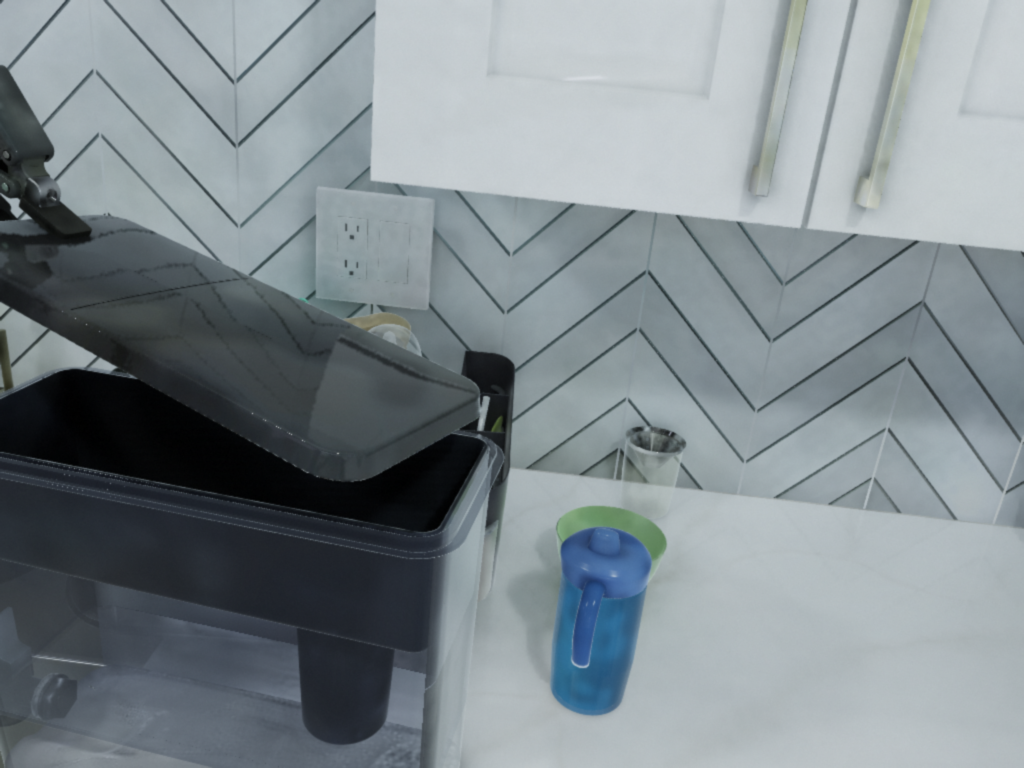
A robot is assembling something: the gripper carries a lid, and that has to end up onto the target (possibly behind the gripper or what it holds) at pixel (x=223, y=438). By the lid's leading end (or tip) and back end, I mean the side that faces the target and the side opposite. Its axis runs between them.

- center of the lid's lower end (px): (201, 329)
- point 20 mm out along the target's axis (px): (222, 406)
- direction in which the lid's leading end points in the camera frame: [-0.26, 0.89, 0.38]
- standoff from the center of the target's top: 61 mm
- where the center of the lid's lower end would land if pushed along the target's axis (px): (206, 431)
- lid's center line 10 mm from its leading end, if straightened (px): (201, 312)
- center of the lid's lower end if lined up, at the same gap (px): (219, 335)
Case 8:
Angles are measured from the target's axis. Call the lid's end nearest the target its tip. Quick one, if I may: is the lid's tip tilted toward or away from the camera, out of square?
Away
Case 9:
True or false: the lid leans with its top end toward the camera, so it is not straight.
True
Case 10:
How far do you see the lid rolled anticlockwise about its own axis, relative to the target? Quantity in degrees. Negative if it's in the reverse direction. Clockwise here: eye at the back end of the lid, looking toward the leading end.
-16
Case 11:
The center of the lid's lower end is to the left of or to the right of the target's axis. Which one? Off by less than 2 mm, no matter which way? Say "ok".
left
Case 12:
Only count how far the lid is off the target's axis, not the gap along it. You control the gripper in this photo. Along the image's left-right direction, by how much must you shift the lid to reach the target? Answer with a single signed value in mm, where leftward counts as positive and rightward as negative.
-9 mm
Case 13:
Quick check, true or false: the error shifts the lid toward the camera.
False
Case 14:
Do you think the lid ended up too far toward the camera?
No
